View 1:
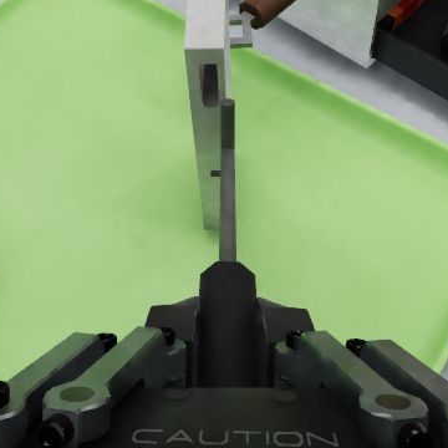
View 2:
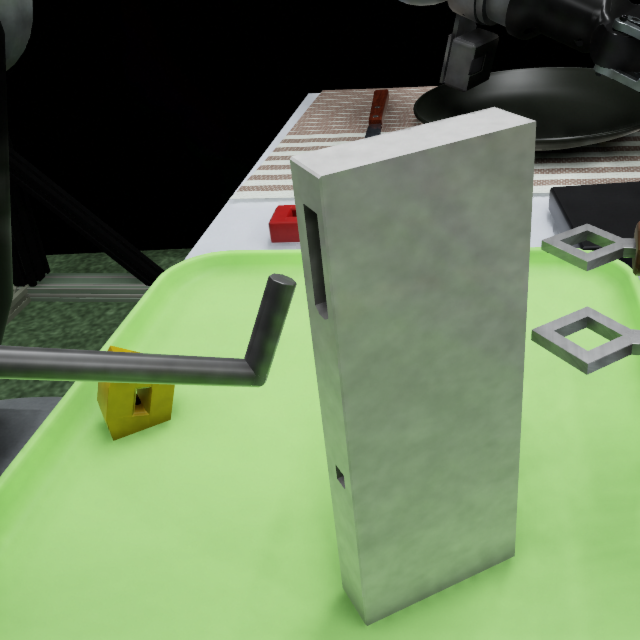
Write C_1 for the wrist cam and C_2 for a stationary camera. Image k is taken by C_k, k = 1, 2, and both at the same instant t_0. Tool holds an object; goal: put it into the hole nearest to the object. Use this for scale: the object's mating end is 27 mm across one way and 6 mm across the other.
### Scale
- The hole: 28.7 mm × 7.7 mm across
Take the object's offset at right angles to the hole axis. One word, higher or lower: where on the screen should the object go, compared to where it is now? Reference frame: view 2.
higher
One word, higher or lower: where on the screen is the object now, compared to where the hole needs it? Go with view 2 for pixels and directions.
lower
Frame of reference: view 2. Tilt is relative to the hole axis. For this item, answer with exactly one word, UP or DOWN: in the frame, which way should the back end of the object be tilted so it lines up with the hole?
DOWN
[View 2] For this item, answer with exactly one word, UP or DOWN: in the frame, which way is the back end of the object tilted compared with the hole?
UP
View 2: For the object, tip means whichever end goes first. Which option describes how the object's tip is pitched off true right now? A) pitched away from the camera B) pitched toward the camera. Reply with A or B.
A
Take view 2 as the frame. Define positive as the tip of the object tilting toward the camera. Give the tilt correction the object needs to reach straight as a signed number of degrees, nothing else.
15
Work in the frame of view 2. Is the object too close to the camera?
Yes.
